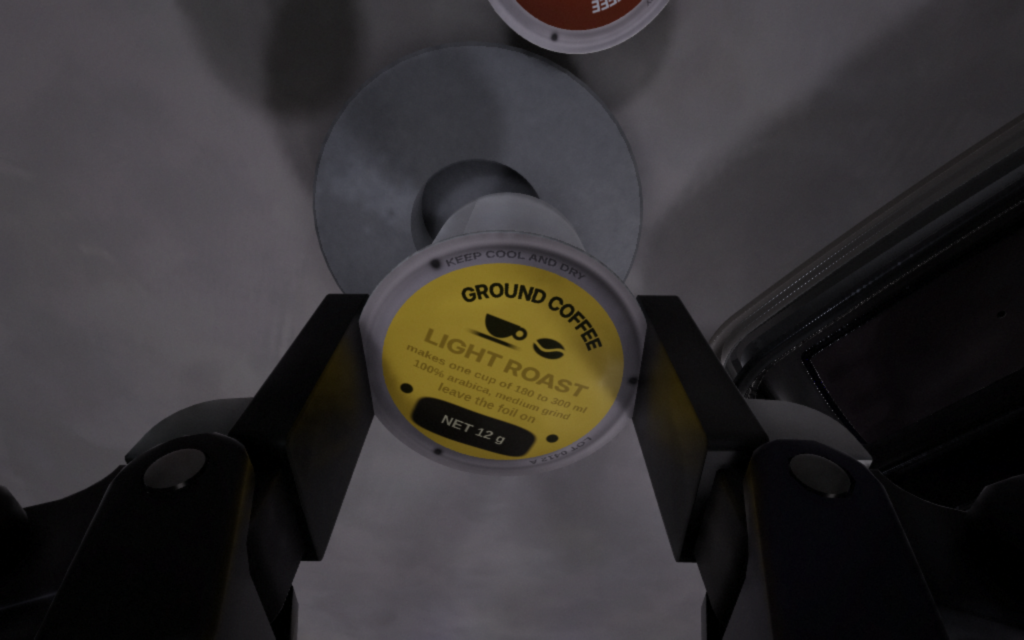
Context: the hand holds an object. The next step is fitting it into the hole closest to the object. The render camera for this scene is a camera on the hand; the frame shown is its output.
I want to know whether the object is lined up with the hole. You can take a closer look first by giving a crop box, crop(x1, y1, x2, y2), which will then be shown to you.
crop(340, 40, 740, 440)
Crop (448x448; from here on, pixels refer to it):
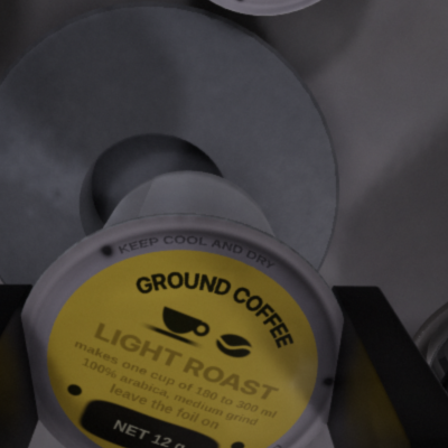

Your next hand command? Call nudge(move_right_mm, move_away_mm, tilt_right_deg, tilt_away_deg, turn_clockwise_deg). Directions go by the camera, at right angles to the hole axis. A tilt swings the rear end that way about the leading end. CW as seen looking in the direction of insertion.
nudge(-9.0, 1.2, 1, -3, 0)

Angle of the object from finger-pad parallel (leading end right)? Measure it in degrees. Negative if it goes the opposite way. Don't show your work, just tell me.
1
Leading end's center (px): (188, 252)
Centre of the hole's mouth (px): (155, 211)
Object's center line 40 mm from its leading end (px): (183, 355)
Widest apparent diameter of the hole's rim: 153 px
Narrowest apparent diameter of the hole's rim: 146 px
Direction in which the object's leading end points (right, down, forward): [0.01, -0.51, 0.86]
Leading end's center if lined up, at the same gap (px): (147, 252)
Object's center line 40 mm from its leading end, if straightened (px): (187, 345)
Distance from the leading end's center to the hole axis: 9.0 mm
